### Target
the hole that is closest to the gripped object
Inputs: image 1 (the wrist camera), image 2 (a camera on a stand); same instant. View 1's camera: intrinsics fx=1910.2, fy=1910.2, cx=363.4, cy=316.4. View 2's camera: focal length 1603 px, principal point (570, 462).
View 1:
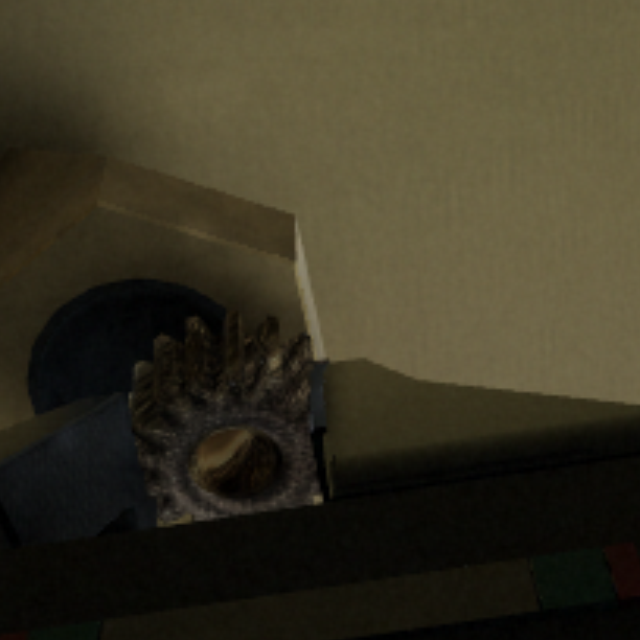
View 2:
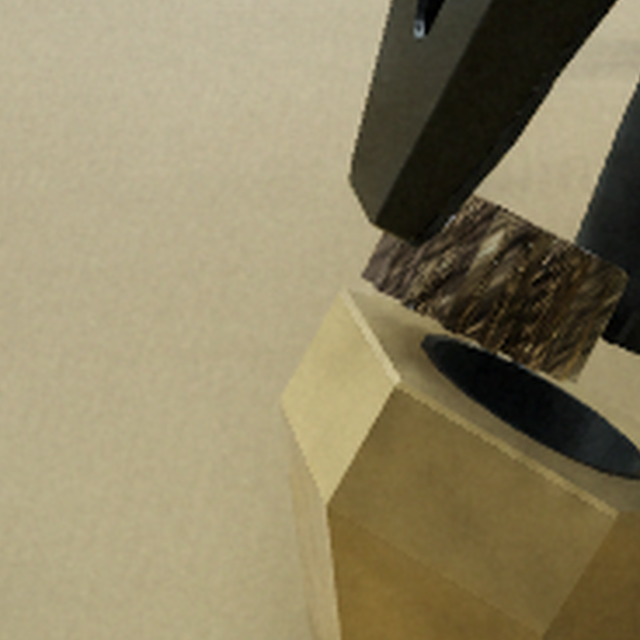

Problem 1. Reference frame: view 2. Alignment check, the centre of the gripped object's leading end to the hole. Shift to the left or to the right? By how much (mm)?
8.7 mm right

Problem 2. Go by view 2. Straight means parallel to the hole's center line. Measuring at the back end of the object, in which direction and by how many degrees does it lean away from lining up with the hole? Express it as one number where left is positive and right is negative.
+4°

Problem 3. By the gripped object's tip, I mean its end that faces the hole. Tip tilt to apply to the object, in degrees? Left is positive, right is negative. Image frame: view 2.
+4°

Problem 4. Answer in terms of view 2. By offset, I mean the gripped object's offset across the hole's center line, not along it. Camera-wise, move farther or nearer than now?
Farther

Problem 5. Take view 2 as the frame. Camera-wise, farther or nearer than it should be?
Nearer

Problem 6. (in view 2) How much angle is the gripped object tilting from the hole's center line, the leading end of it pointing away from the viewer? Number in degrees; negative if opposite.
-7
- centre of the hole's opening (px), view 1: (144, 383)
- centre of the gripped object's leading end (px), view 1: (233, 396)
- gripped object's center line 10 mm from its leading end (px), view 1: (234, 457)
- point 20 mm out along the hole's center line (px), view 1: (131, 486)
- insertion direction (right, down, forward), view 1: [-0.04, -0.45, 0.89]
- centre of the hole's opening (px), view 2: (537, 405)
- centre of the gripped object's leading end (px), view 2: (469, 329)
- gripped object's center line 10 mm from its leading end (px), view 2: (520, 226)
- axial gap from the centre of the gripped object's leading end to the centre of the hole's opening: 3.4 mm
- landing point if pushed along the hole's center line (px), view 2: (450, 362)
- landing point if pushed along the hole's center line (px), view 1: (234, 380)

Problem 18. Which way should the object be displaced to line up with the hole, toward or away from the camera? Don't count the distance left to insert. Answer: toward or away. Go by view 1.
away

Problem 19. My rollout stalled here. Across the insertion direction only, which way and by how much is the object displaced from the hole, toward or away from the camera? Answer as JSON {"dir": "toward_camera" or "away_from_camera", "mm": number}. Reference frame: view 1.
{"dir": "toward_camera", "mm": 1.3}

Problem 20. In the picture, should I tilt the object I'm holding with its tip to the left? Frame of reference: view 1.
No

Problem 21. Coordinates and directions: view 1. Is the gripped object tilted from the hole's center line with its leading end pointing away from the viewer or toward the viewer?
toward
